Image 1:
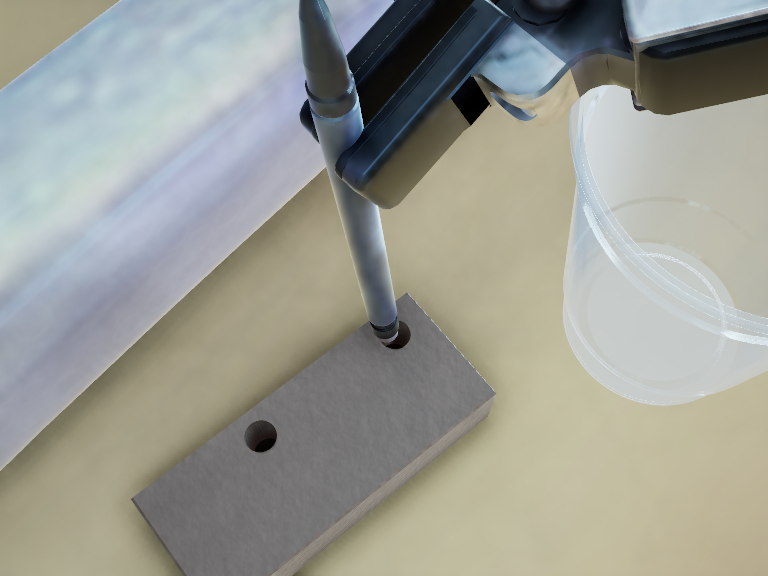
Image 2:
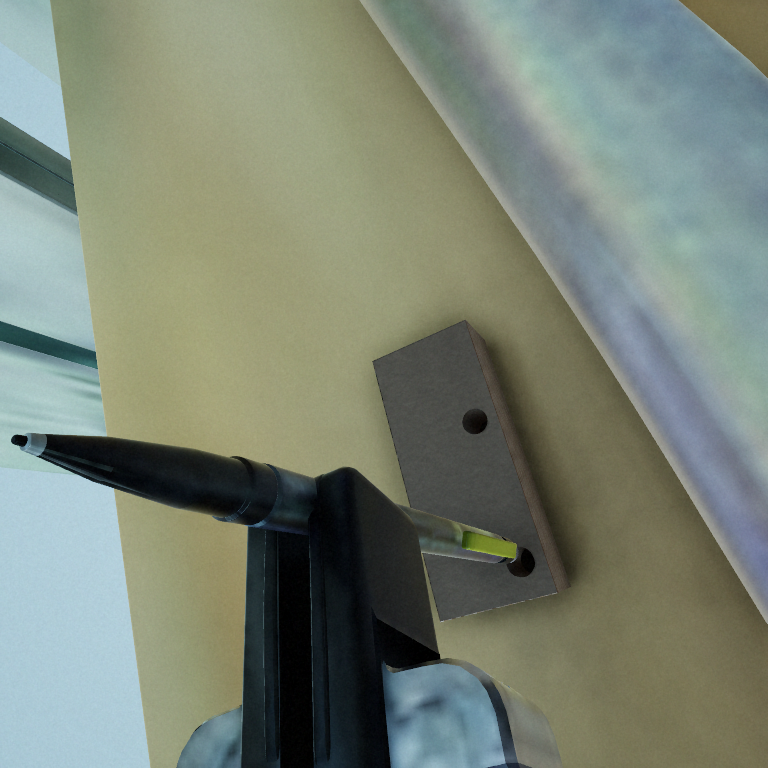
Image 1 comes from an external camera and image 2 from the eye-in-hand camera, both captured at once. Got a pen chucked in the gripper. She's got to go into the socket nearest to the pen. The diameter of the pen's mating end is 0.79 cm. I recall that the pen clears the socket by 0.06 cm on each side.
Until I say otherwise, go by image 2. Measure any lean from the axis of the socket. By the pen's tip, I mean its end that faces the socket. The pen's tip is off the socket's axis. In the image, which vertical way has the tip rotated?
Down
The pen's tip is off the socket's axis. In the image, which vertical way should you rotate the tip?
Up
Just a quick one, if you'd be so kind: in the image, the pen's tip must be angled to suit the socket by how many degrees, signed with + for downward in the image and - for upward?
-5°
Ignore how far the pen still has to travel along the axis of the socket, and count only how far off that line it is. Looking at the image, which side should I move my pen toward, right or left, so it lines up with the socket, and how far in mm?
Right, 1.3 mm
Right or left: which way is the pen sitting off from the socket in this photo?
left
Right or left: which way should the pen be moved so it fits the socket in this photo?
right
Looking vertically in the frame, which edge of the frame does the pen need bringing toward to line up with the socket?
The bottom edge
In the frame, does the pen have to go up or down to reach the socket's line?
It has to go down in the frame.
